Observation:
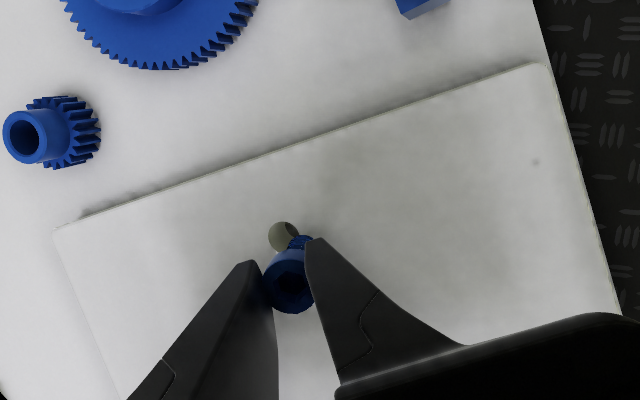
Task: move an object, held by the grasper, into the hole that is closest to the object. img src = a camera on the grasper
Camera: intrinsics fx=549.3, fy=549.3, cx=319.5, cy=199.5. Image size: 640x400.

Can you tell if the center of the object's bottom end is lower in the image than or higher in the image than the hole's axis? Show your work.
Leading end at [303, 249], hole at [283, 237]
Gap along the axis ≈ 2.1 mm
Pushed straight in, it lands at [305, 246]
Its miss has a component of 7.1 px toward the bottom of the picture
Scale that way ≈ 3.5 px/mm
Offset = 7.1 / 3.5 = 2.0 mm
Answer: lower
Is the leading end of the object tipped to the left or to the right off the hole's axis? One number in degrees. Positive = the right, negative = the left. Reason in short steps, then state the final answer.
Leading end at [303, 249]
20 mm back along its center line: [294, 274]
If it were straight, that would be at [277, 275]
The difference has a component of 16.3 px to the right
At about 4.08 px/mm, that's 16.3 / 4.08 = 4.0 mm
Its tail end leans asin(4.0 / 20) = 12° that way, so its leading end points to the left
Answer: -12
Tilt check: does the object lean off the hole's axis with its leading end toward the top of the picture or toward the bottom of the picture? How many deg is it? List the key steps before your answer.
Leading end at [303, 249]
20 mm back along its center line: [294, 274]
If it were straight, that would be at [277, 275]
The difference has a component of 1.9 px toward the top of the picture
At about 4.03 px/mm, that's 1.9 / 4.03 = 0.5 mm
Its tail end leans asin(0.5 / 20) = 1° that way, so its leading end points toward the bottom of the picture
Answer: down, 1°
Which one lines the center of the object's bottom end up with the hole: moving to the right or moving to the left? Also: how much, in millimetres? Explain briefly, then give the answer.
Leading end at [303, 249], hole at [283, 237]
Gap along the axis ≈ 2.1 mm
Pushed straight in, it lands at [305, 246]
Its miss has a component of 22.0 px to the right
Scale that way ≈ 3.5 px/mm
Offset = 22.0 / 3.5 = 6.3 mm
Answer: left, 6.3 mm
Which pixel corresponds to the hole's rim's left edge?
[268, 236]
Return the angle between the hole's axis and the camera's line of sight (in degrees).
26°
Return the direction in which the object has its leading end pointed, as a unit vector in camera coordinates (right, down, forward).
[0.07, -0.21, 0.97]
